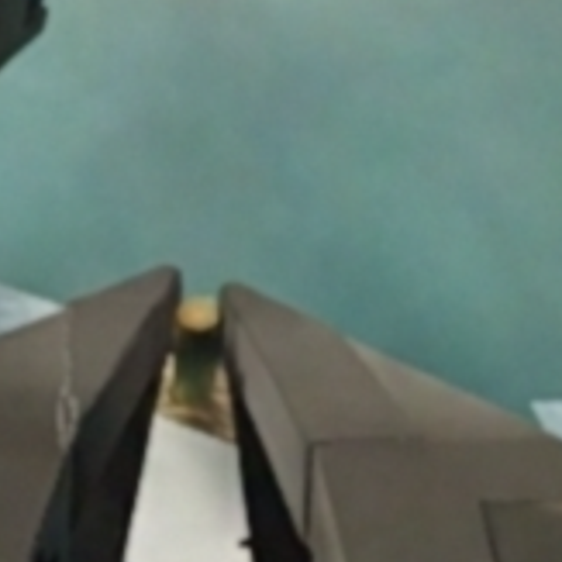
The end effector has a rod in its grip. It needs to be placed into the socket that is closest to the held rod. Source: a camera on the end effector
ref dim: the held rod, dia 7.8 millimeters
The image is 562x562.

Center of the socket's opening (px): (189, 391)
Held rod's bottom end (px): (192, 392)
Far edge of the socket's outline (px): (190, 374)
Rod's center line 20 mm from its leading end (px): (197, 329)
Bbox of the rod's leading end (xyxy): [171, 374, 213, 411]
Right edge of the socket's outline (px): (212, 393)
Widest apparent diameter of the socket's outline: 46 px
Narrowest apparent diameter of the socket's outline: 35 px
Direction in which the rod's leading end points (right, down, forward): [-0.01, 0.57, 0.82]
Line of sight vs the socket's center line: 41 degrees
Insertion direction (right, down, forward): [-0.02, 0.71, 0.70]
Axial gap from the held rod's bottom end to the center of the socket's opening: 3.4 mm
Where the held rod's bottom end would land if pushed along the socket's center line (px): (191, 405)
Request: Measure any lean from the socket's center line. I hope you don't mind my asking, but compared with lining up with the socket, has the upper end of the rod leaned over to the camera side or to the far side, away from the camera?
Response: Camera side
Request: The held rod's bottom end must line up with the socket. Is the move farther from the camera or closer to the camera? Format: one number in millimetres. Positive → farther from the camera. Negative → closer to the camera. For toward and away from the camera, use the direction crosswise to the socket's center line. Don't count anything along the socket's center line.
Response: +3.3
